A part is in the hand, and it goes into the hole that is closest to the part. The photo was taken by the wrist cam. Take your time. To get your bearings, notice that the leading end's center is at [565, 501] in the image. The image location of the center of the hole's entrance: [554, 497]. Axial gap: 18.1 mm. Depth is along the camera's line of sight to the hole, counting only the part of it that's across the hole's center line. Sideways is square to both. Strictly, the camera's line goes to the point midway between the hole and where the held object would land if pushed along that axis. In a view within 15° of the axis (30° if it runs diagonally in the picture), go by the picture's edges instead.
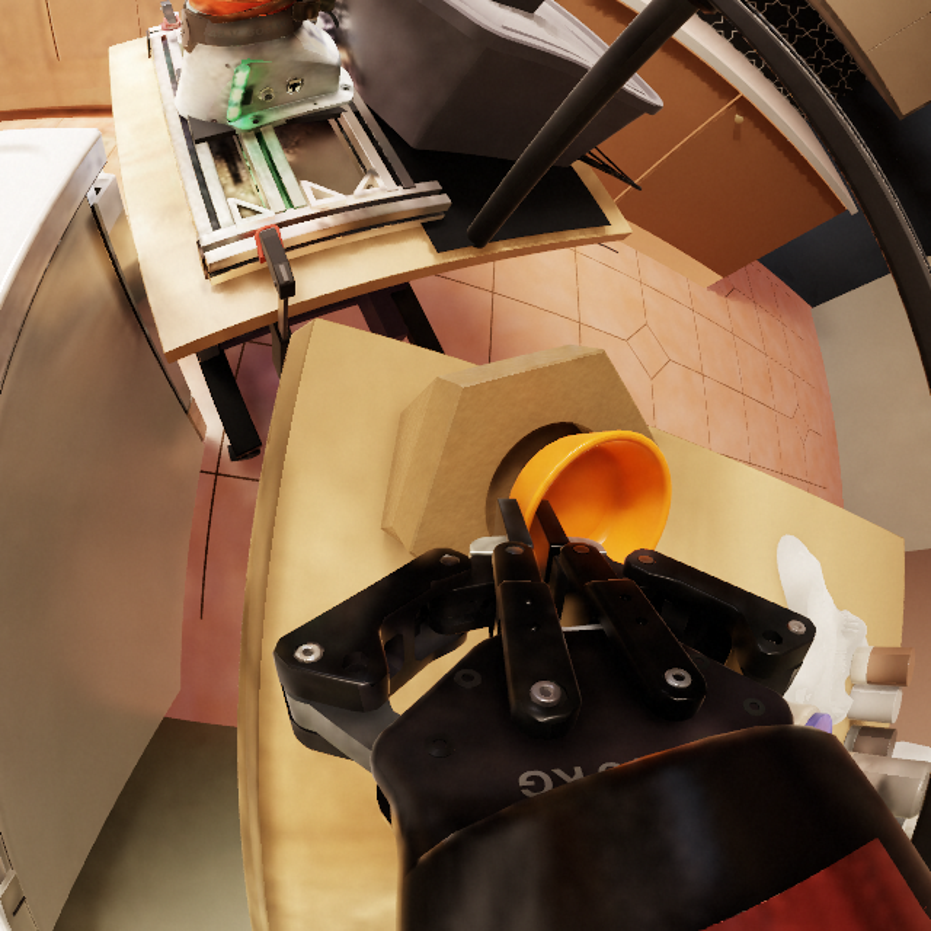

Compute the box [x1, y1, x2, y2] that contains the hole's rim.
[485, 422, 612, 564]

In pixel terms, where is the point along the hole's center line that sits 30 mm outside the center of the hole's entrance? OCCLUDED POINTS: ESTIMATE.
[592, 521]

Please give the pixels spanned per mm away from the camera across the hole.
1.6

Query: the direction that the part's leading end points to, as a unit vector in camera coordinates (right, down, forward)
[-0.40, -0.32, 0.86]

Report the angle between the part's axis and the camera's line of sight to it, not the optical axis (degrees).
43°

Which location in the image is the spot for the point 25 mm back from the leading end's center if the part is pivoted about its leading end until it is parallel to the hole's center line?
[601, 524]

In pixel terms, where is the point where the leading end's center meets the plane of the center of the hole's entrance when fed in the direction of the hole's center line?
[543, 487]

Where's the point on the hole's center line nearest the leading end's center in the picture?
[576, 511]

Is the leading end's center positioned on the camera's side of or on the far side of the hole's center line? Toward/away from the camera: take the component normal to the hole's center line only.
camera's side

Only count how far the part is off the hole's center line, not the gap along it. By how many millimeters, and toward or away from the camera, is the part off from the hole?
9.1 mm toward the camera.

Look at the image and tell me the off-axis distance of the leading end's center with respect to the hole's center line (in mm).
9.2 mm
